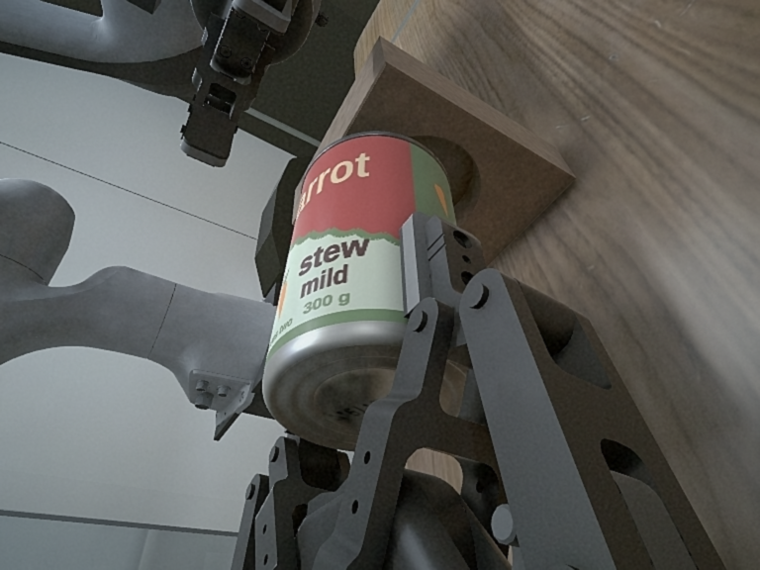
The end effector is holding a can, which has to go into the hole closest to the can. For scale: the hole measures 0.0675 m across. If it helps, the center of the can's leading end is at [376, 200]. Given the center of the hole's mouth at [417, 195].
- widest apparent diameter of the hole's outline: 129 px
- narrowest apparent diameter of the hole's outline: 106 px
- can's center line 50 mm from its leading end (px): [375, 280]
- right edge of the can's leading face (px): [451, 189]
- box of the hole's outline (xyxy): [353, 135, 480, 244]
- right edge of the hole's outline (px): [480, 183]
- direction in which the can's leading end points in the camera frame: [0.00, -0.71, 0.70]
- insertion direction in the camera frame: [-0.07, -0.71, 0.70]
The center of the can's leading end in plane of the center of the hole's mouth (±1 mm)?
no
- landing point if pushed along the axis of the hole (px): [372, 162]
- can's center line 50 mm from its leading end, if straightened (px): [385, 280]
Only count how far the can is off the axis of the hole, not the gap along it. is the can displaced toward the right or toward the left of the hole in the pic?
toward the left
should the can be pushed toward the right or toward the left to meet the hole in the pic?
toward the right
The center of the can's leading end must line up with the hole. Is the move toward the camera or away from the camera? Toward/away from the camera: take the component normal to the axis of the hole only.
away
